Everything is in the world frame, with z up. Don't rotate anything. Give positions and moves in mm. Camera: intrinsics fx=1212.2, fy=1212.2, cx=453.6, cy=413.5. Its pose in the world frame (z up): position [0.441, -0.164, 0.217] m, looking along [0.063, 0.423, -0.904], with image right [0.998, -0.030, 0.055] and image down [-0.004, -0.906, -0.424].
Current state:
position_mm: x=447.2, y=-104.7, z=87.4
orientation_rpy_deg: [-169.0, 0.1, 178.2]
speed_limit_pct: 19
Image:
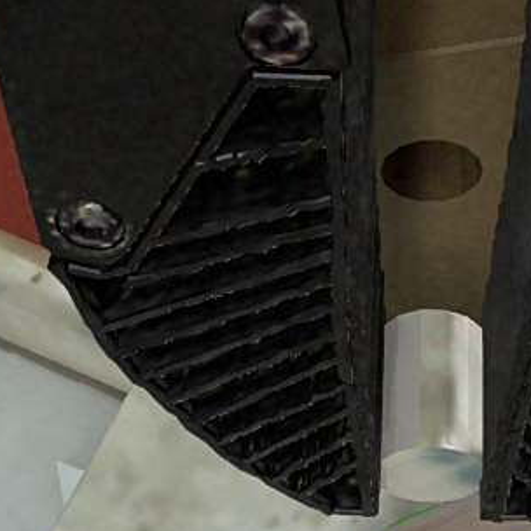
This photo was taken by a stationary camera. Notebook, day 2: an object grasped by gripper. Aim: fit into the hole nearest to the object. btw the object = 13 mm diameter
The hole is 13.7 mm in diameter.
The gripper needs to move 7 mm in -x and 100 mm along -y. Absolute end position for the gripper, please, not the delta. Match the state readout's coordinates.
x=440.2, y=-204.7, z=87.4
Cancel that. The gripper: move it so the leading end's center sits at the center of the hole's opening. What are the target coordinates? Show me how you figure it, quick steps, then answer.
Now at x=447.2, y=-104.7, z=87.4
Move by x=0.6, y=26.4, z=-2.5
x: 447.2 + 0.6 = 447.8
y: -104.7 + 26.4 = -78.3
z: 87.4 - 2.5 = 84.9
So: x=447.8, y=-78.3, z=84.9
